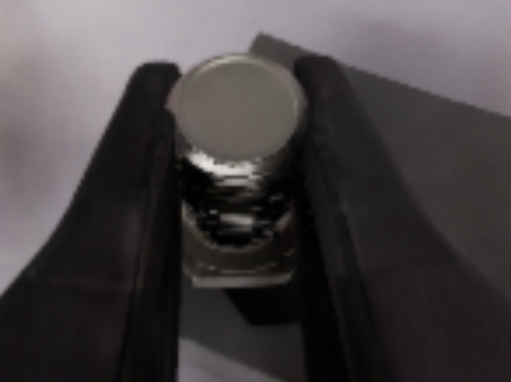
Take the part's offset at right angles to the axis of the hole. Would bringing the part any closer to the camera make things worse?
No
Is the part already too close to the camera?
No
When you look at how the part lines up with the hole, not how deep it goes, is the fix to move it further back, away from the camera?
No
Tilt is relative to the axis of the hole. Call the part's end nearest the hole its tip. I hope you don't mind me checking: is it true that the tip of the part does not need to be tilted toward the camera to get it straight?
No
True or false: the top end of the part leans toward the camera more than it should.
True
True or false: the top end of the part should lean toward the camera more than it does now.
False
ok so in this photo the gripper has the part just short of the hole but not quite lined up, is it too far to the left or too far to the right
too far to the left
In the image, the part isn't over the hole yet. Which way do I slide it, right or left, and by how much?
Right, 9.0 mm
